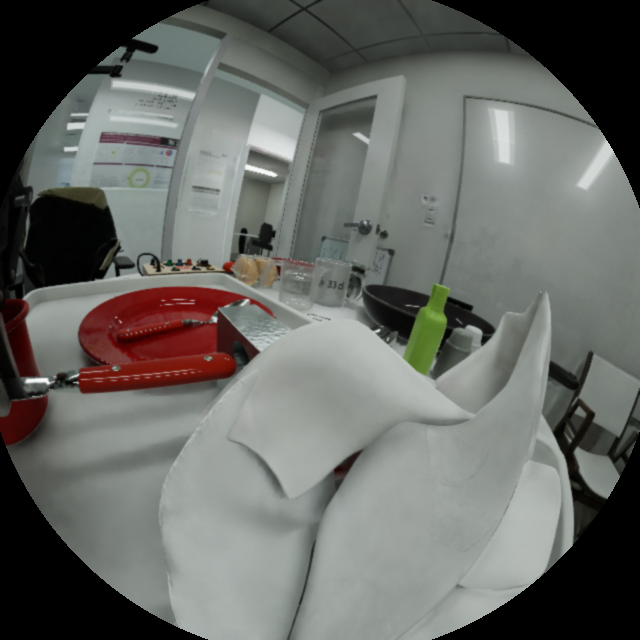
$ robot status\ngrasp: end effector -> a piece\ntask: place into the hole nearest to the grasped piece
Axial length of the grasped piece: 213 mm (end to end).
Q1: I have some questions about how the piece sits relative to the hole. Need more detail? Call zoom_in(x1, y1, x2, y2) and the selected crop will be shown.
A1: zoom_in(130, 280, 300, 450)
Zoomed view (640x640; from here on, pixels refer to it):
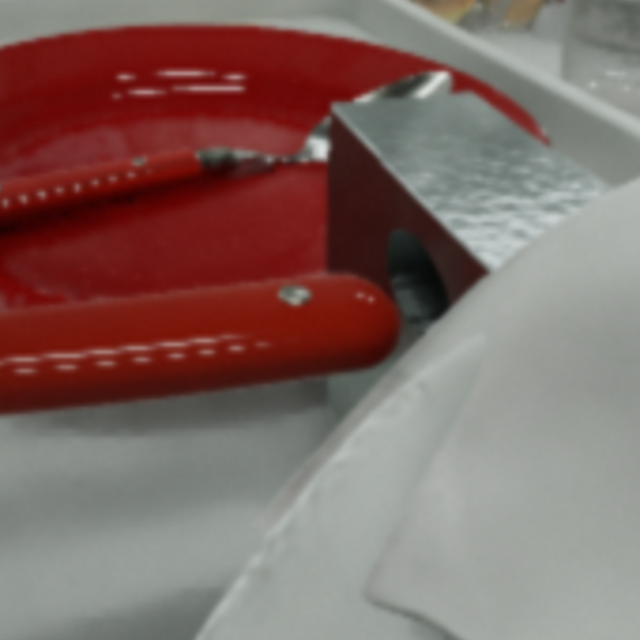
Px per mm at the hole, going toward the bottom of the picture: 6.3
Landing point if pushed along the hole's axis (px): (425, 307)
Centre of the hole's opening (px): (417, 286)
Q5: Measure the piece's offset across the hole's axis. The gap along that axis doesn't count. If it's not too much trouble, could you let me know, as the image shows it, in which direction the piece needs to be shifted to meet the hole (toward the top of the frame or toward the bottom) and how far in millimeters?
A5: Toward the top of the frame, 4 mm
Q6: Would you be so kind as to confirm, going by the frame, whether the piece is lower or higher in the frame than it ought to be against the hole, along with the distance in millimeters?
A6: Lower, 4 mm
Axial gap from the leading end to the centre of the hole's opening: 5 mm
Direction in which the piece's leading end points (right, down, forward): [0.70, -0.03, 0.71]
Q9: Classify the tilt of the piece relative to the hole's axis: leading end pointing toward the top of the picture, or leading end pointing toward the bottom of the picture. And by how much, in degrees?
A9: Down, 3.6°
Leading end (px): (395, 314)
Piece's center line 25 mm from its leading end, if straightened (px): (241, 346)
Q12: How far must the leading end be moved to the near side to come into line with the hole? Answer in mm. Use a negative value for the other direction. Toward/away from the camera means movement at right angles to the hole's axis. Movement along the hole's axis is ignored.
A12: -2
